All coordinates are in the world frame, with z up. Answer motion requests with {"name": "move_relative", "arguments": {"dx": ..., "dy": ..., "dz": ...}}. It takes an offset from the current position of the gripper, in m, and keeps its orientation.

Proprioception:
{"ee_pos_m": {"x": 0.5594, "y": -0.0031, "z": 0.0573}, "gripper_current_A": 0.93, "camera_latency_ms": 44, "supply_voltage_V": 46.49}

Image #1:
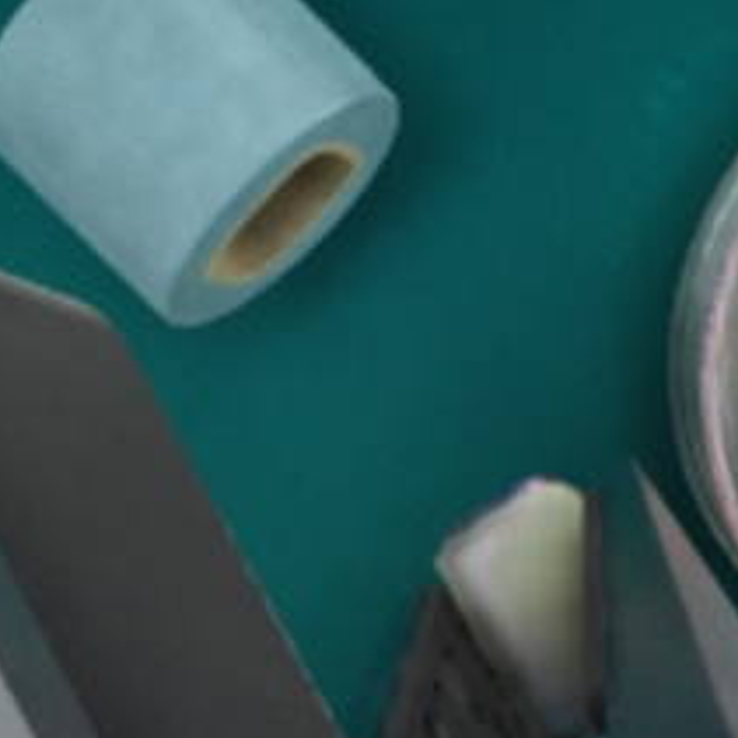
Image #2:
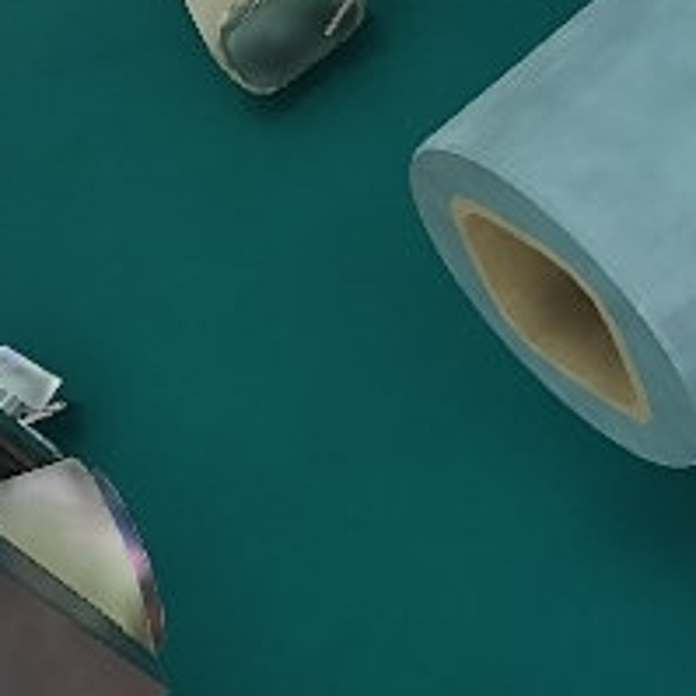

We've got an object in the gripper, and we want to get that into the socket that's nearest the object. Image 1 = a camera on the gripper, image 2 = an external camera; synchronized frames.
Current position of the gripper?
{"x": 0.5594, "y": -0.0031, "z": 0.0573}
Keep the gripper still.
{"name": "move_relative", "arguments": {"dx": 0.0000, "dy": 0.0000, "dz": 0.0000}}
